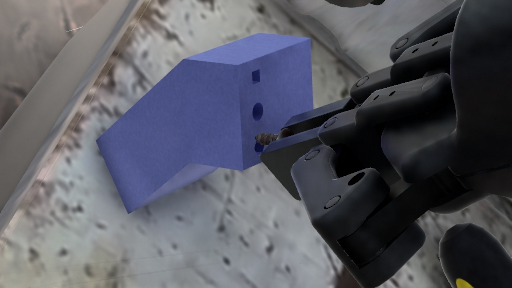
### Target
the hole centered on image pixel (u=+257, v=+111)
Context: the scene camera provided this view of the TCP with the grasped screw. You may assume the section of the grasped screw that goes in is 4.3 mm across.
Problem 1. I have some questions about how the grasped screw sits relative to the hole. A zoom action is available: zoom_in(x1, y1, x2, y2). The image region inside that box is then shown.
zoom_in(210, 90, 320, 200)
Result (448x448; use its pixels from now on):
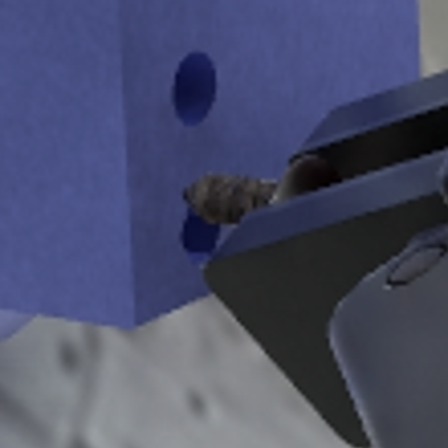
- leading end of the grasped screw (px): [186, 194]
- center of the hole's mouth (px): [194, 88]
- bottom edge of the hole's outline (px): [189, 126]
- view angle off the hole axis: 55°
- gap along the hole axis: 3 mm
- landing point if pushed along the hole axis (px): [156, 189]
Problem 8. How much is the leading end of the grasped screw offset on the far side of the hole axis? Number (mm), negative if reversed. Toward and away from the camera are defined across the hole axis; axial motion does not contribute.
-4
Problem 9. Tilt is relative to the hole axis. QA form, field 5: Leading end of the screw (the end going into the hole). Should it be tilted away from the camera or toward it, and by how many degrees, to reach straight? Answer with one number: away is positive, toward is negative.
-9°
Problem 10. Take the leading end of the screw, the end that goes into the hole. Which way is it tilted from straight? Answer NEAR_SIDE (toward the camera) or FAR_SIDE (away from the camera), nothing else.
FAR_SIDE
